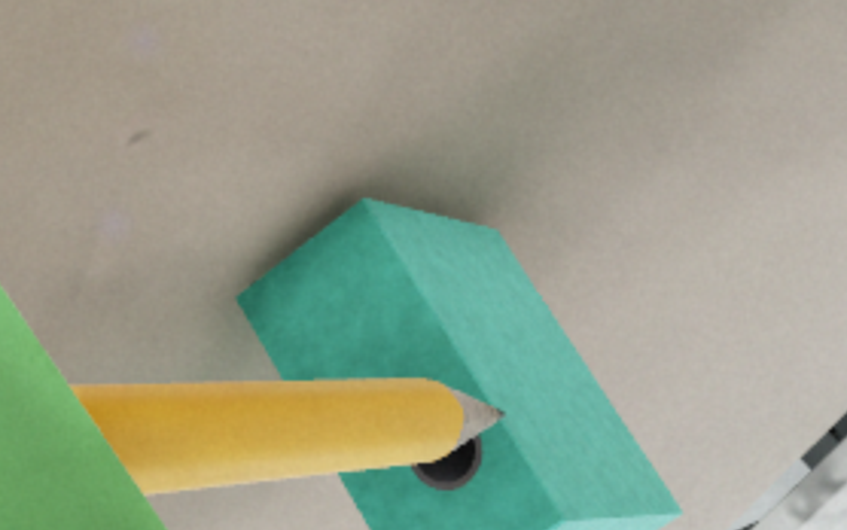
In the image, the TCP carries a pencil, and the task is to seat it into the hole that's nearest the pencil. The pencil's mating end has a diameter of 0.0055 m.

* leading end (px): (502, 414)
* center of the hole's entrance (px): (444, 449)
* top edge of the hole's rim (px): (444, 416)
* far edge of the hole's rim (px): (413, 448)
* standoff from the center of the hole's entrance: 0.8 mm
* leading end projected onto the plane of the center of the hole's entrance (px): (506, 414)
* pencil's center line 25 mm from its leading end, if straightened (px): (390, 409)
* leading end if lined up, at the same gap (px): (440, 449)

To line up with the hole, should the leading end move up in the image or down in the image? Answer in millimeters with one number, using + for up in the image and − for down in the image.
-3.5

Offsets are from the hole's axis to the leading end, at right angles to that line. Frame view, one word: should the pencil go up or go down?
down

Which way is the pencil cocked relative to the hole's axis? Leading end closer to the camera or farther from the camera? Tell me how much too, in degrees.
3 degrees farther

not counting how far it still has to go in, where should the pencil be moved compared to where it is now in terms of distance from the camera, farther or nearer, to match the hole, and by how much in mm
farther, 6.3 mm

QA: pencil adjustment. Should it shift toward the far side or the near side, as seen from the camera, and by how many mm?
Far side, 6.3 mm

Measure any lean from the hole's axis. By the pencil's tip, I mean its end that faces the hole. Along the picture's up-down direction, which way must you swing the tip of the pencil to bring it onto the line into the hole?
Downward

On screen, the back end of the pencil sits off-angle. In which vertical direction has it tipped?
Down
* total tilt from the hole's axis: 3 degrees
